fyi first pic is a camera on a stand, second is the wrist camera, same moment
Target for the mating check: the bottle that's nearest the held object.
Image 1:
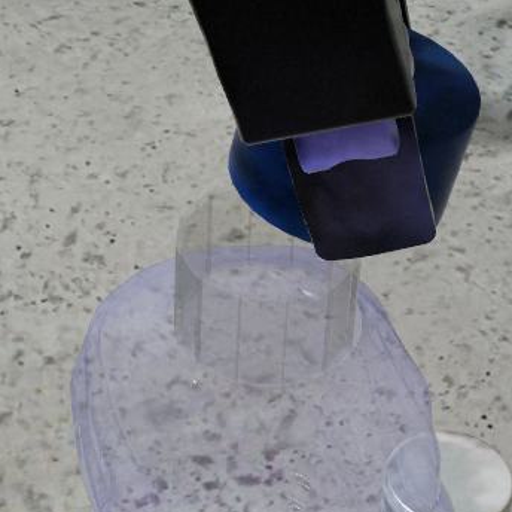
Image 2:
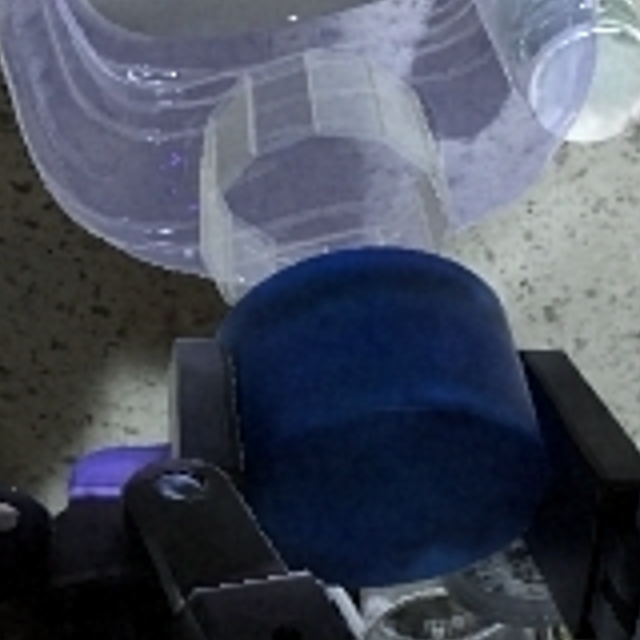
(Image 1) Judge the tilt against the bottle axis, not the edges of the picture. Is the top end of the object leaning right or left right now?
Right

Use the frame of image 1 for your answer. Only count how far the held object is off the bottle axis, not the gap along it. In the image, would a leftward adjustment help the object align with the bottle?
Yes

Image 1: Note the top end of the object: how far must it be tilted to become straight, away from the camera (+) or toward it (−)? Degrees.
-4°

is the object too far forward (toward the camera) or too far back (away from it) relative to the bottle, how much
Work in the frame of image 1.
too far back, 5.7 mm

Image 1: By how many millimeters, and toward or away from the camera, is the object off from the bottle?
5.7 mm away from the camera.
